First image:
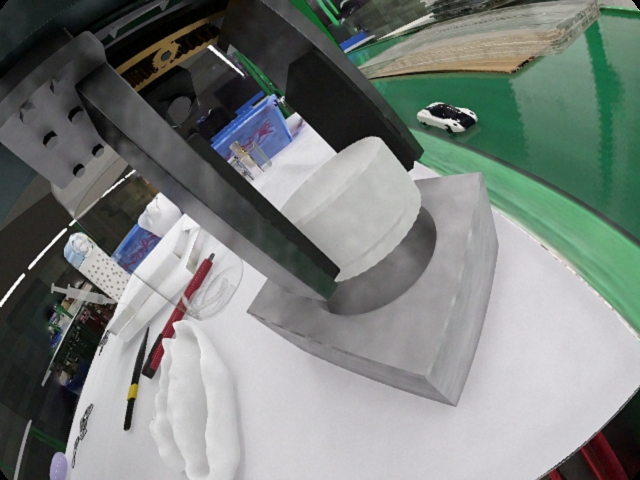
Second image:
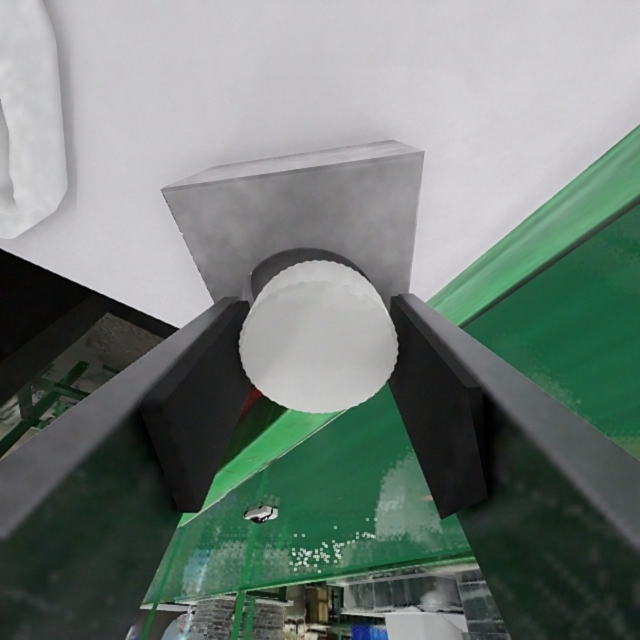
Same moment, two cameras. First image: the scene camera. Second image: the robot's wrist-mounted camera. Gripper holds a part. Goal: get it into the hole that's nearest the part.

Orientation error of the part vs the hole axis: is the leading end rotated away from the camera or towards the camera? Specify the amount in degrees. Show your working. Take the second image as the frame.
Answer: If it were straight, the part would be seen about 39° from end-on
It's seen about 28° from end-on
Its rear end leans 39 - 28 = 11° towards the camera, so its leading end points away from the camera
Final answer: 11 degrees away
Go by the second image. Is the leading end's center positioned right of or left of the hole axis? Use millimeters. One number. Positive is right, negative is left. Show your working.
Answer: Leading end at (319, 322), hole at (309, 311)
Gap along the axis ≈ 5.4 mm
Pushed straight in, it lands at (319, 311)
Its miss has a component of 10.9 px right
Scale that way ≈ 3.12 px/mm
Offset = 10.9 / 3.12 = 3.5 mm
Final answer: 3.5
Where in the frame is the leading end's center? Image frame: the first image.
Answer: (363, 228)
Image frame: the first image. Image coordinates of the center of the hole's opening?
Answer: (366, 250)
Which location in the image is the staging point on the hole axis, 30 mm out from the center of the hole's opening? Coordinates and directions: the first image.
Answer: (305, 170)
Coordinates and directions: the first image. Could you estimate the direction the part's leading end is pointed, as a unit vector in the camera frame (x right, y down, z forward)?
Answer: [0.66, 0.67, 0.34]
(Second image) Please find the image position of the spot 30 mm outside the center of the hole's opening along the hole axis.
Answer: (299, 390)
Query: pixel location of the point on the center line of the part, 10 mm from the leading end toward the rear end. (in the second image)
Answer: (318, 339)
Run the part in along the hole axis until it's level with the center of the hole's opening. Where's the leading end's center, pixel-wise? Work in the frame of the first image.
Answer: (372, 241)
